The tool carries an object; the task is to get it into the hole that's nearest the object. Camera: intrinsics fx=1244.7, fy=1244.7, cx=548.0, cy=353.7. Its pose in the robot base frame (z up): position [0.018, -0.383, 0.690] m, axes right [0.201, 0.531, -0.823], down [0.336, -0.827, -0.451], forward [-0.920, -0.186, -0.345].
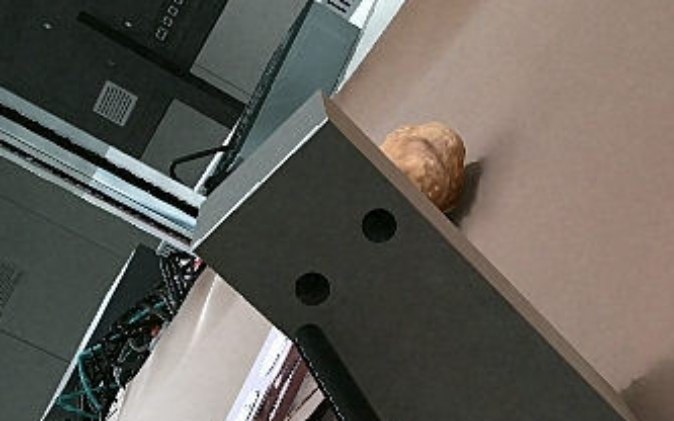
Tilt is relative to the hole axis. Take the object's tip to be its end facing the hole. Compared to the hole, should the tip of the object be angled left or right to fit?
Right.

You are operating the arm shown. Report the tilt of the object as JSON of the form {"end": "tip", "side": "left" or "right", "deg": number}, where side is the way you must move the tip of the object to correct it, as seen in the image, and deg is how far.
{"end": "tip", "side": "right", "deg": 10}

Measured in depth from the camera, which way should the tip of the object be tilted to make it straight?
Away from the camera

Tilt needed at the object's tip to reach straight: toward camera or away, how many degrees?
Away, 3°

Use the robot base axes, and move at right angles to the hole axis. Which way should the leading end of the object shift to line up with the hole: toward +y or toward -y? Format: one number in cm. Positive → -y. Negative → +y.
-0.20

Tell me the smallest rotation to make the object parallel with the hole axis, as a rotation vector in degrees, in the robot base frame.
[0, -10, -4]

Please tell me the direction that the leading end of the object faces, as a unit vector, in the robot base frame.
[-0.98, -0.06, 0.18]

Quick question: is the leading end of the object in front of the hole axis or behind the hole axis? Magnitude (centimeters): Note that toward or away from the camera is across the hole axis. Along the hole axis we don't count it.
behind, 0.14 cm

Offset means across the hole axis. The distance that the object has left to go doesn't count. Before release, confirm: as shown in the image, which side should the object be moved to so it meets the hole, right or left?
Right

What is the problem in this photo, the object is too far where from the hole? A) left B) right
A
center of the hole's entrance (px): [312, 289]
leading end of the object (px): [309, 339]
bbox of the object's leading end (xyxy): [293, 324, 324, 353]
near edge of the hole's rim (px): [311, 272]
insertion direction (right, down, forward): [-0.20, -0.34, 0.92]
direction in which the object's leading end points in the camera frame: [-0.38, -0.36, 0.86]
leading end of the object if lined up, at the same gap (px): [316, 331]
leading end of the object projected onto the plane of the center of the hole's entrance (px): [306, 296]
